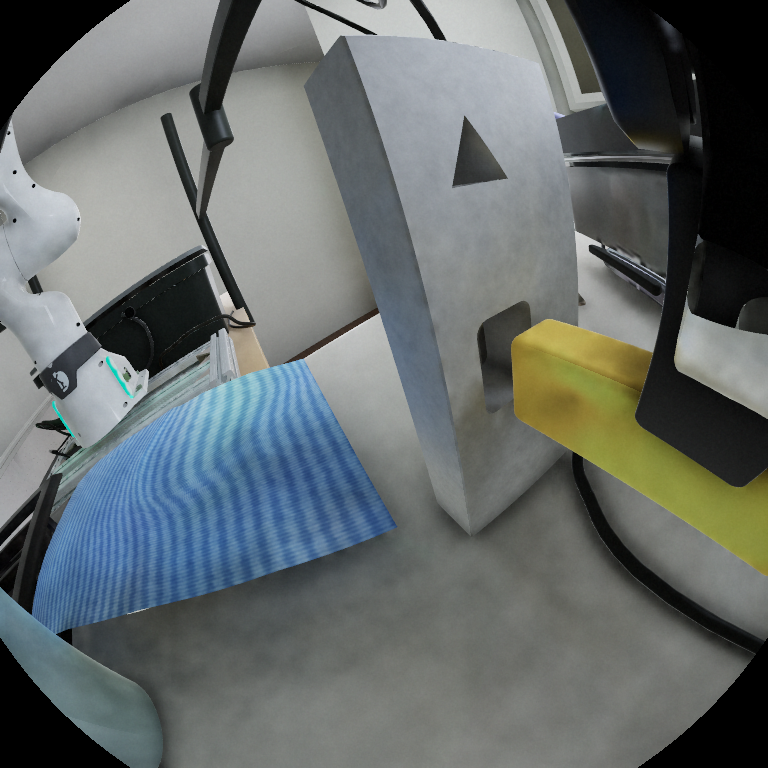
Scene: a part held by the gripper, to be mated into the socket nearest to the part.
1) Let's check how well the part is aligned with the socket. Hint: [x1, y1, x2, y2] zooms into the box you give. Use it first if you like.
[440, 220, 710, 490]
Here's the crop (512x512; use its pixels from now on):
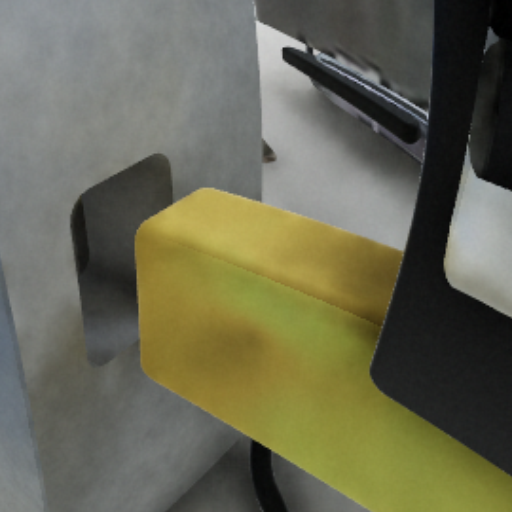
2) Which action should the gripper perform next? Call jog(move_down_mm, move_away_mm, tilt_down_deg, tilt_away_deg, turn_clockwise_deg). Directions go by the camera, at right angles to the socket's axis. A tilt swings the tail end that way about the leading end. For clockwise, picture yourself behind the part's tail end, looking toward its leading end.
jog(0.0, -0.2, 1, 1, -1)
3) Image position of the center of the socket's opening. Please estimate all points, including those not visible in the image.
(131, 262)
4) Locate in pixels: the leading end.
(168, 278)
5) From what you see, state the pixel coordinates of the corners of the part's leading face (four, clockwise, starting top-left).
(124, 224), (198, 179), (200, 321), (133, 374)
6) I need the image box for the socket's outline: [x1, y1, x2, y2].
[66, 143, 176, 377]
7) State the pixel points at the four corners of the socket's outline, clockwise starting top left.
(66, 201), (169, 143), (176, 308), (88, 377)
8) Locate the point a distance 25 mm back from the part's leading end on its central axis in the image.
(339, 356)
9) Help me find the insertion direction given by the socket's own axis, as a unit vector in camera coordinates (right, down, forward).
[-0.48, -0.37, 0.80]
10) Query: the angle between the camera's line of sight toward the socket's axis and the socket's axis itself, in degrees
55°
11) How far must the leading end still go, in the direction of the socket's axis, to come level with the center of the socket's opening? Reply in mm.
6.3 mm
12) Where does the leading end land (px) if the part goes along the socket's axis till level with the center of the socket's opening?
(132, 263)
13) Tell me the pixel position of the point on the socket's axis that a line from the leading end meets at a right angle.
(167, 278)
